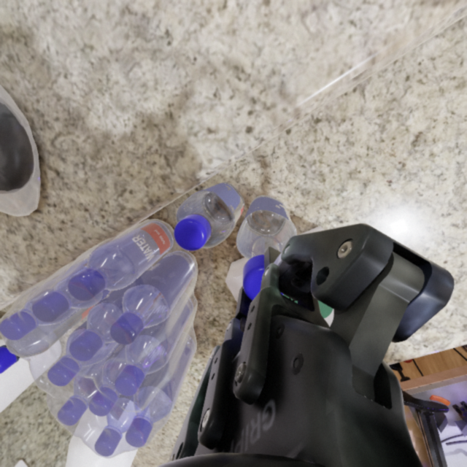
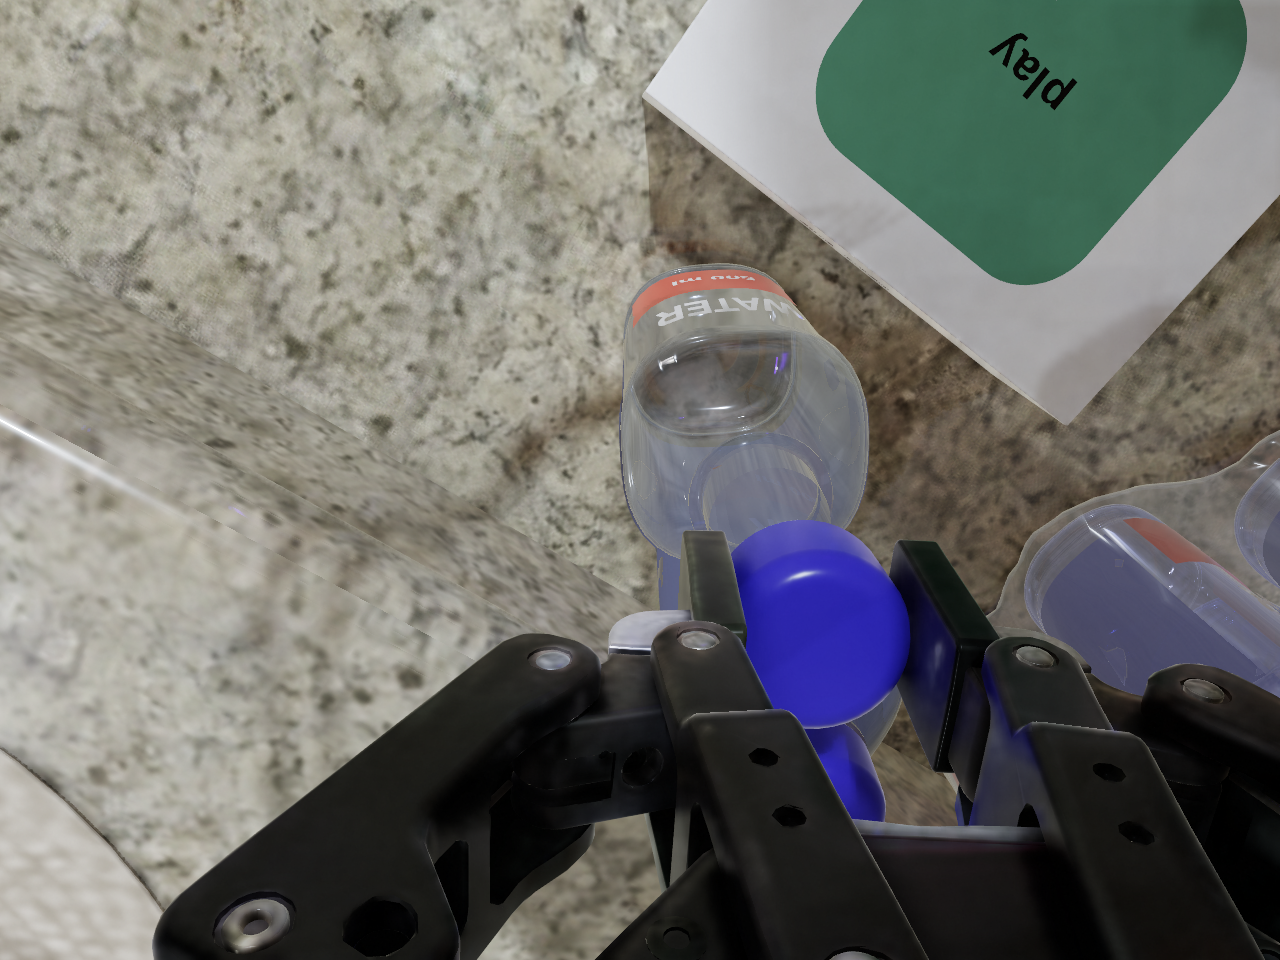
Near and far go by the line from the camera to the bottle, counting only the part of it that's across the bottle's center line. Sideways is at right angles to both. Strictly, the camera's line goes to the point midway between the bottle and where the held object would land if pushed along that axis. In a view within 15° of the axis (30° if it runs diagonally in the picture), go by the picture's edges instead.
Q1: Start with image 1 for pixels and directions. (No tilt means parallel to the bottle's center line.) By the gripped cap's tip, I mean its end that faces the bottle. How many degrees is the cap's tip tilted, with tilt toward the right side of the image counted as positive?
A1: -5.3°
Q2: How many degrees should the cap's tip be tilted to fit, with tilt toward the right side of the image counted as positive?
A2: 5.3°
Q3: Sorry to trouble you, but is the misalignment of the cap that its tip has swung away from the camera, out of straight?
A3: No
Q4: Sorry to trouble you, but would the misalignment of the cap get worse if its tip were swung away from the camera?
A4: No
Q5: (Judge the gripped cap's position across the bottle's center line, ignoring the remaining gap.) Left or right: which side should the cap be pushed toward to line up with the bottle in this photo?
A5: right
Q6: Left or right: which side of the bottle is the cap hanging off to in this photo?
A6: left
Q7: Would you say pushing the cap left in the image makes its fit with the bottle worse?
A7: Yes
